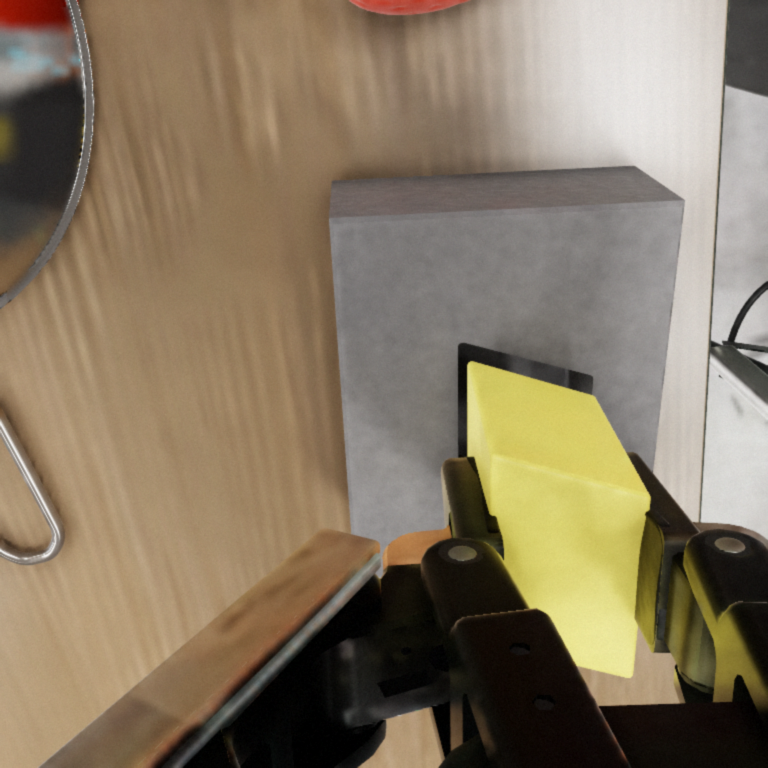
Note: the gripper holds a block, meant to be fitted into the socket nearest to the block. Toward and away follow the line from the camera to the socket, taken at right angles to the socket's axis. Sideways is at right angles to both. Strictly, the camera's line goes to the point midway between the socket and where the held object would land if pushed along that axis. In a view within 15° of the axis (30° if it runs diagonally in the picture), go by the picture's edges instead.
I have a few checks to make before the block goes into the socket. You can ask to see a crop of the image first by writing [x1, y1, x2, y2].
[300, 260, 660, 620]
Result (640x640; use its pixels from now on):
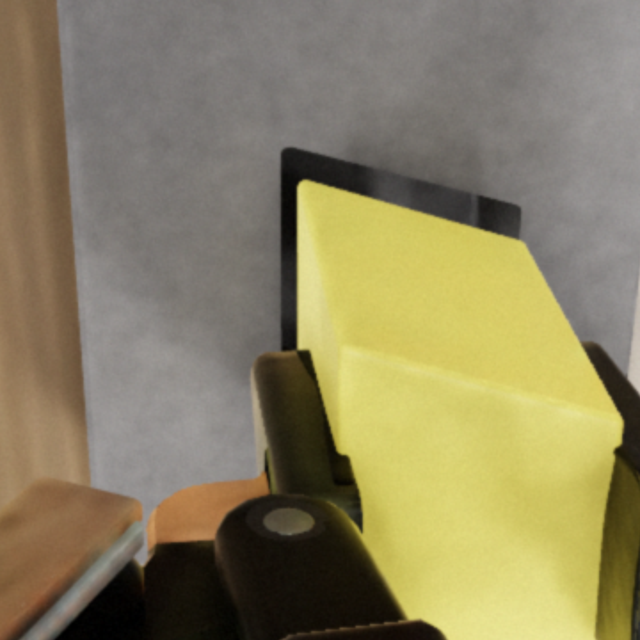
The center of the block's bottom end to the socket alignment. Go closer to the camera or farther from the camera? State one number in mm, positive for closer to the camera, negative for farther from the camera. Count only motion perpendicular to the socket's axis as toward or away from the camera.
-0.4
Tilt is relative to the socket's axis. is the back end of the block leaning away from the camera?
no
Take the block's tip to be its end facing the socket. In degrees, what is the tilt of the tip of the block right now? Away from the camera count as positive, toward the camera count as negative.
+3°
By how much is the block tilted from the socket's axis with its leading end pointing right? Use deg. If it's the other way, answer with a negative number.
1
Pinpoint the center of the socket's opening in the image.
(397, 325)
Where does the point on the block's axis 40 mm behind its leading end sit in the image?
(473, 557)
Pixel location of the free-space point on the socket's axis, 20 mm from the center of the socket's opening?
(429, 413)
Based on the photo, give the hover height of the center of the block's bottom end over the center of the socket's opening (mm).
8.1 mm
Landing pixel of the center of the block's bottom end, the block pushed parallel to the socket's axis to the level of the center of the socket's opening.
(394, 323)
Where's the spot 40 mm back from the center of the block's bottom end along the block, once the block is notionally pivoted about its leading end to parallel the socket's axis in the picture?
(486, 571)
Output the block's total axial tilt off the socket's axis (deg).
3 degrees
